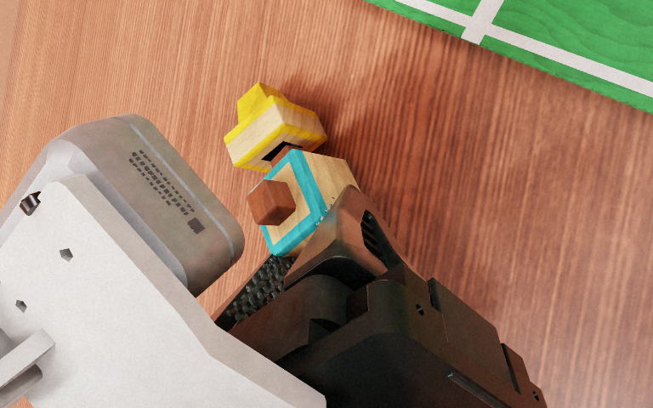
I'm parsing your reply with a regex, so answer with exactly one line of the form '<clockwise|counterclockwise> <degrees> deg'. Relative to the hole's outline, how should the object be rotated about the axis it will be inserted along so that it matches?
clockwise 7 deg
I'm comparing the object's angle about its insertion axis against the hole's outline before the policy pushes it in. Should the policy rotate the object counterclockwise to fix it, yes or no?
No.
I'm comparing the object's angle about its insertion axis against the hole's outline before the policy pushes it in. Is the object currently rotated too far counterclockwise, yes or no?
Yes.
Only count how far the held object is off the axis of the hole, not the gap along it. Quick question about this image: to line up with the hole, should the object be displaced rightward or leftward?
It should be displaced leftward.
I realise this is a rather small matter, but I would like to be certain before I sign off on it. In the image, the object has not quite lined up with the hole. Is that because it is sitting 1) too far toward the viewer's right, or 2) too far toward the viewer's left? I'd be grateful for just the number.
1
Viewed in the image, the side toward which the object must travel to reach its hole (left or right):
Left
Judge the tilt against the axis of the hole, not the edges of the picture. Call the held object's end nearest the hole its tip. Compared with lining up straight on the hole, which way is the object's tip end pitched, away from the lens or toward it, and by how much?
Away from the lens, 5°
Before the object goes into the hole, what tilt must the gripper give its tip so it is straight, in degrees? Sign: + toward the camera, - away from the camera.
+5°
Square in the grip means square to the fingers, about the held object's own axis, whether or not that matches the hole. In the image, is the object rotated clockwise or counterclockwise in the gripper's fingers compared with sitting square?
counterclockwise
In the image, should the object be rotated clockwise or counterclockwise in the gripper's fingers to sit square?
clockwise
